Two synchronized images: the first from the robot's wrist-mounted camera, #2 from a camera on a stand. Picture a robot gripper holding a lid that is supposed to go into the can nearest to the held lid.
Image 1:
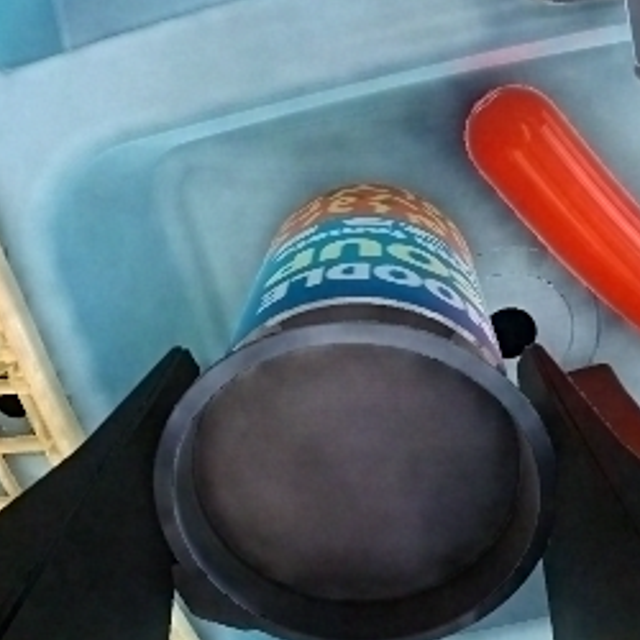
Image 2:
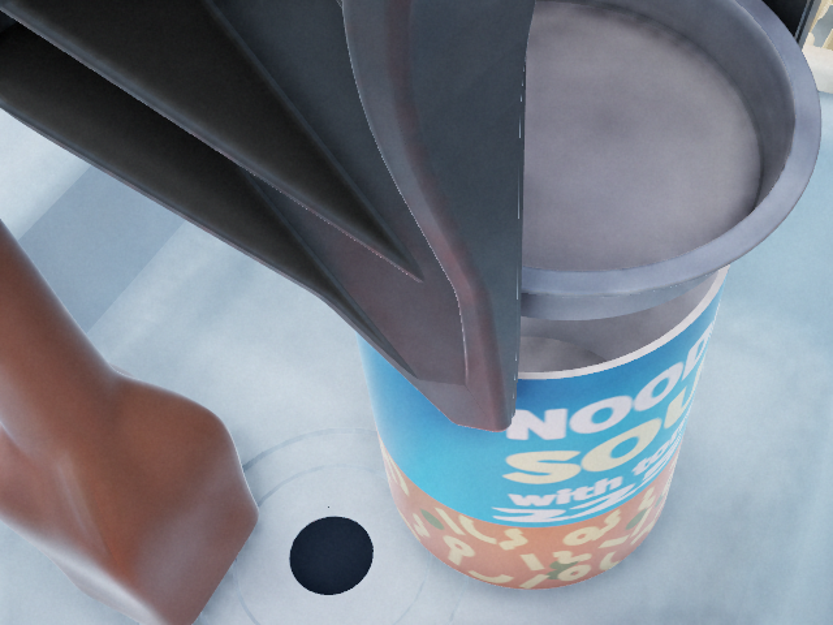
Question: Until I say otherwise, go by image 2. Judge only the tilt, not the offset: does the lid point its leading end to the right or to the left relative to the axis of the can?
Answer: Left
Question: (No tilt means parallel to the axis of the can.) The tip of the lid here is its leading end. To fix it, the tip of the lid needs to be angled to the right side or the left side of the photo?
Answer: It needs to be angled to the right side.
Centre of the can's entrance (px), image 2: (530, 212)
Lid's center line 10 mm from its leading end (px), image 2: (561, 92)
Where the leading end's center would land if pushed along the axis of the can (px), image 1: (359, 425)
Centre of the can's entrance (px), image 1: (362, 439)
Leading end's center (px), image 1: (356, 476)
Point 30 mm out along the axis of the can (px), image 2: (533, 58)
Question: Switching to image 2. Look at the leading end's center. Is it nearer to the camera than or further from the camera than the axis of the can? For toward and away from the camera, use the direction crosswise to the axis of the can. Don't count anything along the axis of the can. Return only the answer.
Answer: Nearer
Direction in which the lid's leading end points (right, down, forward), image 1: [-0.04, -0.18, 0.98]
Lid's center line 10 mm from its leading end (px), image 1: (355, 508)
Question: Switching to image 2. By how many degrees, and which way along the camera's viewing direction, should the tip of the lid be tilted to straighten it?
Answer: 4° toward the camera
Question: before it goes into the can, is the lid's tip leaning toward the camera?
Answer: no
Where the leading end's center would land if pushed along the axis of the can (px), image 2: (549, 220)
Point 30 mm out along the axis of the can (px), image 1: (358, 543)
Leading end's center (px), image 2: (552, 144)
